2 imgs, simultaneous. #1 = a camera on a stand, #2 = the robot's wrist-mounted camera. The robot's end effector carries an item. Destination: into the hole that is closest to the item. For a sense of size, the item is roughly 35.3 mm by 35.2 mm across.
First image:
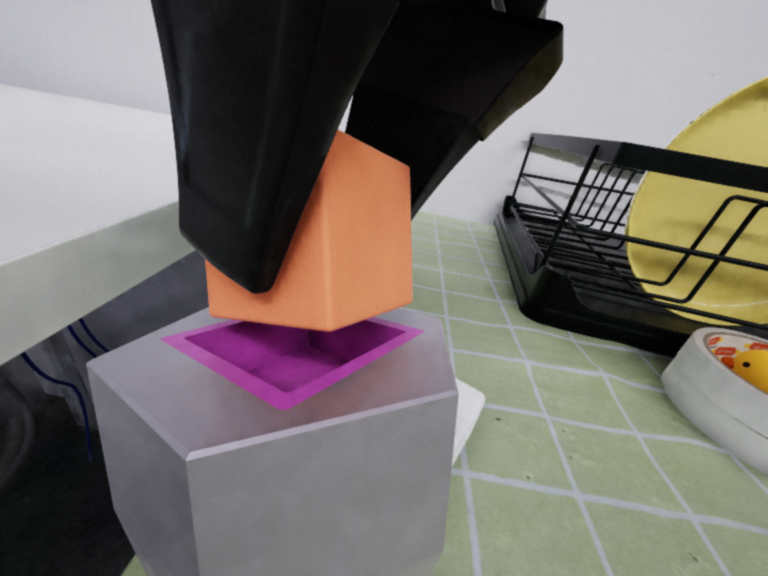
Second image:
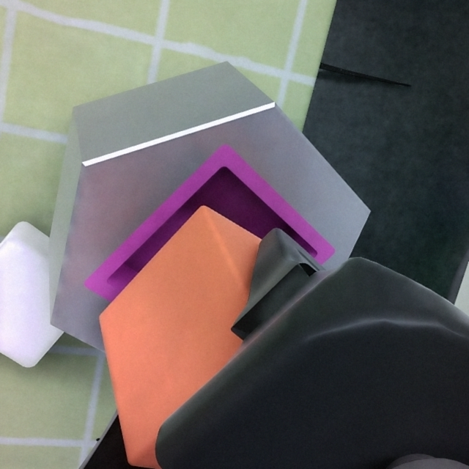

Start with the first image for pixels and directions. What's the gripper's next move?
Tilt the item's rear end 8° closer to the camera, pivoting on its leading end. Roll it 6° clockwise, as seen from its rear end. Shift the item 4.5 mm left and 1.5 mm closer to the camera. Then slide it straight in.
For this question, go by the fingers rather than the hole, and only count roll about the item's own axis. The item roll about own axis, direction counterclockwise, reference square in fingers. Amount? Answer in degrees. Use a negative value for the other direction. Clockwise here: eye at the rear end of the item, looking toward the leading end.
0
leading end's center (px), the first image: (319, 310)
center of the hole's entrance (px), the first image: (301, 334)
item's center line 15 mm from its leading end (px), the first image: (316, 249)
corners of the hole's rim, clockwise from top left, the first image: (182, 337), (308, 304), (407, 331), (287, 393)
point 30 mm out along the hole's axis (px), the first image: (298, 207)
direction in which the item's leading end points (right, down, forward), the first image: [0.02, 0.99, 0.11]
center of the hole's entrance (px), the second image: (218, 266)
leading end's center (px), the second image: (206, 288)
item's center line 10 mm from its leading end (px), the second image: (219, 320)
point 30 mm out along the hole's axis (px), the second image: (260, 354)
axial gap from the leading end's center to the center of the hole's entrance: 5.5 mm
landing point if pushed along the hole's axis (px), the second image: (200, 274)
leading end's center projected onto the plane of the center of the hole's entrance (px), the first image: (319, 331)
